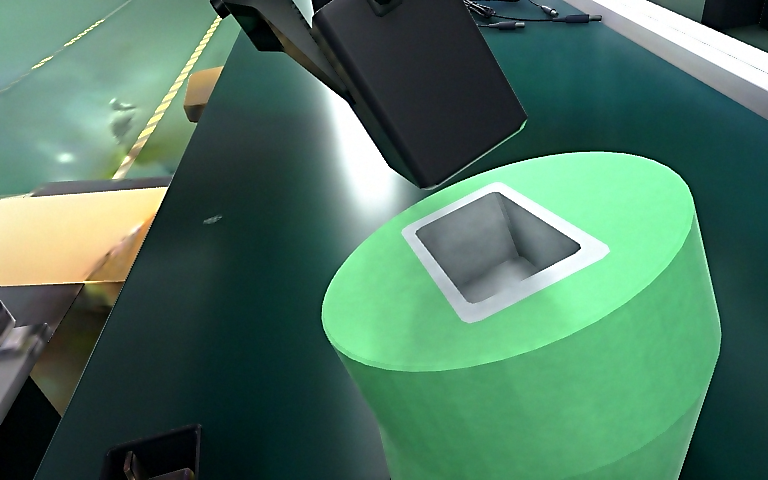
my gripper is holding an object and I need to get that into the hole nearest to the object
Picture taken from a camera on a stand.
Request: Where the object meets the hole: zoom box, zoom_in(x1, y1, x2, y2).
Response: zoom_in(290, 0, 740, 450)
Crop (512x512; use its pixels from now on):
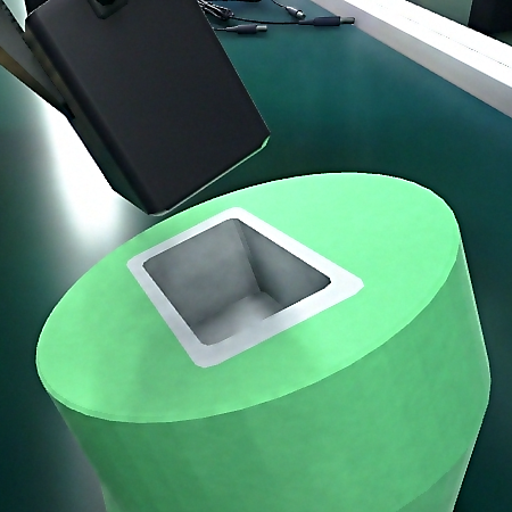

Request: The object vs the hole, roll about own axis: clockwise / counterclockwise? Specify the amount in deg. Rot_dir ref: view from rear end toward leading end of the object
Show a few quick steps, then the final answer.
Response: Across its leading end, its midline runs from [131, 206] to [233, 137]
Matched to the hole, that would run from [131, 206] to [233, 137]
So it's rolled about 0°
Answer: 0°

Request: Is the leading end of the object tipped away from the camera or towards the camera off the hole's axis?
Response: towards

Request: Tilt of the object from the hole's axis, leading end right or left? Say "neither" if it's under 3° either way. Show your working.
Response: Leading end at [181, 171]
30 mm back along its center line: [105, 46]
If it were straight, that would be at [126, 34]
The difference has a component of 24.2 px left
At about 5.13 px/mm, that's 24.2 / 5.13 = 4.7 mm
Its rear end leans asin(4.7 / 30) = 9° that way, so its leading end points right
Answer: right

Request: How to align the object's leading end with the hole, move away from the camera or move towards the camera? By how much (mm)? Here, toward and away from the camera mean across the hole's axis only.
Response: towards, 0.1 mm

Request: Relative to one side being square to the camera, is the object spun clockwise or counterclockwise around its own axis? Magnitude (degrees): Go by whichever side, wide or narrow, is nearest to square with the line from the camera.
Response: counterclockwise, 10°
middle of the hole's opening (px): [222, 271]
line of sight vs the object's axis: 79°
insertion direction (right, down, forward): [0.41, 0.83, 0.38]
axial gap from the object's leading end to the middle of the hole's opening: 25.5 mm
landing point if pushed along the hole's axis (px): [222, 270]
